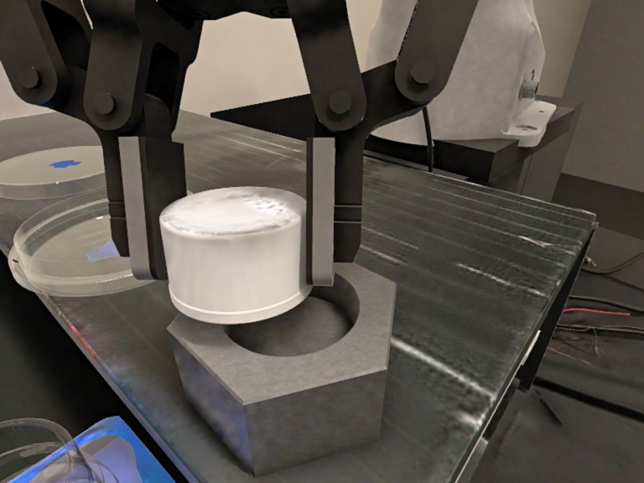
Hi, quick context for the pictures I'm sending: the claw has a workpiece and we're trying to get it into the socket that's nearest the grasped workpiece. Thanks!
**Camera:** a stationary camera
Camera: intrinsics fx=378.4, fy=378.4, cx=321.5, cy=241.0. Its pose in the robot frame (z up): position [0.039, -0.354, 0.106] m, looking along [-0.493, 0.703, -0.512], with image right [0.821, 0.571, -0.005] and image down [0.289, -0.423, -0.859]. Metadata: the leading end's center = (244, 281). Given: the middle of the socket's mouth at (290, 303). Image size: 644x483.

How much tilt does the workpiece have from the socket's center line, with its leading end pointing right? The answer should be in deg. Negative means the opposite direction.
-1.5

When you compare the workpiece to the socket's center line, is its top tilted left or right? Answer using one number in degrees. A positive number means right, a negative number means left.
1.5

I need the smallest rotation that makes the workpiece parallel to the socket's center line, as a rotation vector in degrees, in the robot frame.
[5, 3, 0]

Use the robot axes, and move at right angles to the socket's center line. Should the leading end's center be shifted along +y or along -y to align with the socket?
+y

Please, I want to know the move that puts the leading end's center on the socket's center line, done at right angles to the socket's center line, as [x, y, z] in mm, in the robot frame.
[11.0, 7.1, 0.0]

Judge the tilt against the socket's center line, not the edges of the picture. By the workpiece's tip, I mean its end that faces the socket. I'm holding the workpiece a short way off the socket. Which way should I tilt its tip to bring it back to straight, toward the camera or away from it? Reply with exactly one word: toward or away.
away

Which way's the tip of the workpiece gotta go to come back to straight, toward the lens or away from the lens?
Away

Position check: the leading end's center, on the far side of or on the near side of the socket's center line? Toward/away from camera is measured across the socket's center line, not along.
far side
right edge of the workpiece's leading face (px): (313, 275)
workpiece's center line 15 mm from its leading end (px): (240, 235)
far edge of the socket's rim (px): (283, 264)
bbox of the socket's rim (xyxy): [219, 264, 359, 356]
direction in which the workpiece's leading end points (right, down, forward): [0.00, 0.91, 0.42]

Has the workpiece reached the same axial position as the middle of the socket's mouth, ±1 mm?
no
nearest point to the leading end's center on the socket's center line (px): (289, 282)
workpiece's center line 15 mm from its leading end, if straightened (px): (238, 237)
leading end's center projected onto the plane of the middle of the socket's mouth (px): (247, 302)
